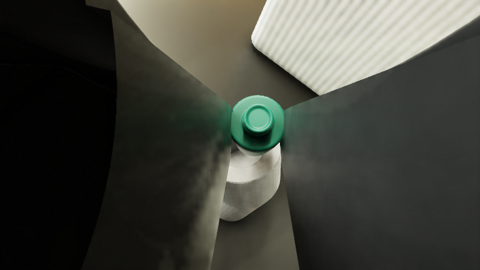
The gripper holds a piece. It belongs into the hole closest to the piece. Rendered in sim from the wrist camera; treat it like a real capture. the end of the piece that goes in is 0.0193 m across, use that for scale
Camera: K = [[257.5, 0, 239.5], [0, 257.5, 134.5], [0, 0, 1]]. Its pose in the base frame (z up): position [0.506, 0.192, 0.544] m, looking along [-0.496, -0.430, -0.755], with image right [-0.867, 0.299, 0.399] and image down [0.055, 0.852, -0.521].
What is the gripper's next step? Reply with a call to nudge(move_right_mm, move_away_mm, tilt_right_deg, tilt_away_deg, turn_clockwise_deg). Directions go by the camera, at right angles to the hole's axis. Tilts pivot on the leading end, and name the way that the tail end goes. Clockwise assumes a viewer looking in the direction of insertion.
nudge(-6.5, 1.1, -2, 26, 0)

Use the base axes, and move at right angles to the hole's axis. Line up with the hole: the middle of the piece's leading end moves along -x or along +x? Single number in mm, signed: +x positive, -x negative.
+5.2

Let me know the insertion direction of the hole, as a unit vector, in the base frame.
[-0.44, 0.22, -0.87]

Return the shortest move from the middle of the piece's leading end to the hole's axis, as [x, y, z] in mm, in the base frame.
[5.2, -2.3, -3.2]

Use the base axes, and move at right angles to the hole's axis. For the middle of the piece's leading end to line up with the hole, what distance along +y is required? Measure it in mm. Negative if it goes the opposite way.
-2.3

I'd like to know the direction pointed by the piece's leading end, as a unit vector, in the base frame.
[-0.49, -0.23, -0.84]

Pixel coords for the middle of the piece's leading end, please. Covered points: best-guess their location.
[254, 136]

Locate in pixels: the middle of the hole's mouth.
[240, 146]

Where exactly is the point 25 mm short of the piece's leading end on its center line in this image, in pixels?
[256, 120]

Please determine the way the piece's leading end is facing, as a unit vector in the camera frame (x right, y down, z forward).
[0.02, 0.21, 0.98]

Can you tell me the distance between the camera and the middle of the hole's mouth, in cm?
11.5 cm

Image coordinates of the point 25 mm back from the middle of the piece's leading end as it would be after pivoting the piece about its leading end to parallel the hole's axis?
[250, 92]

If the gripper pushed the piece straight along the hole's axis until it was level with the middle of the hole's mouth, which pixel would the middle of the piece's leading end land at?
[255, 146]

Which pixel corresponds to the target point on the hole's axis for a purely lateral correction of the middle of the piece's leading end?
[238, 136]
